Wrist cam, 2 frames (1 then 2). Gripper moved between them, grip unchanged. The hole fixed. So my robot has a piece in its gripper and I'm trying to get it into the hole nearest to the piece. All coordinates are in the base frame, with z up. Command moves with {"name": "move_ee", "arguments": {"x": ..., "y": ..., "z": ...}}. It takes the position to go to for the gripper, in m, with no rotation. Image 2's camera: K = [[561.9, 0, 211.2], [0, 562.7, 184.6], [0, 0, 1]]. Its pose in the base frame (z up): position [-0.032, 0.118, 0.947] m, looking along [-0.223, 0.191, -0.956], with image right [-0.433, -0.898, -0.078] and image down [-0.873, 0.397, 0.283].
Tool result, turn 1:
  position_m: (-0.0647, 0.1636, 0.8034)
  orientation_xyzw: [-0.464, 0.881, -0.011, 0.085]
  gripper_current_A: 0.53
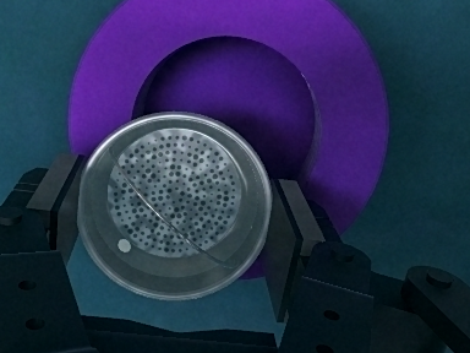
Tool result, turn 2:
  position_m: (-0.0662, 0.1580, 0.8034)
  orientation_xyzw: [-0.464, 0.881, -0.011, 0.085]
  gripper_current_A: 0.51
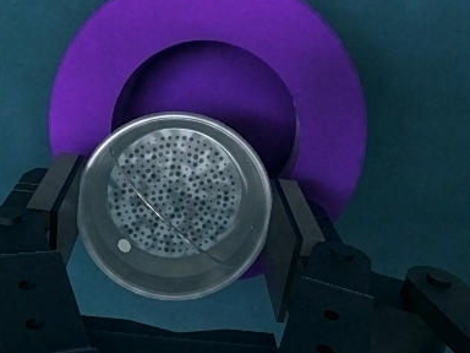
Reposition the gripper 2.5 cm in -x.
{"name": "move_ee", "arguments": {"x": -0.0912, "y": 0.1580, "z": 0.8034}}
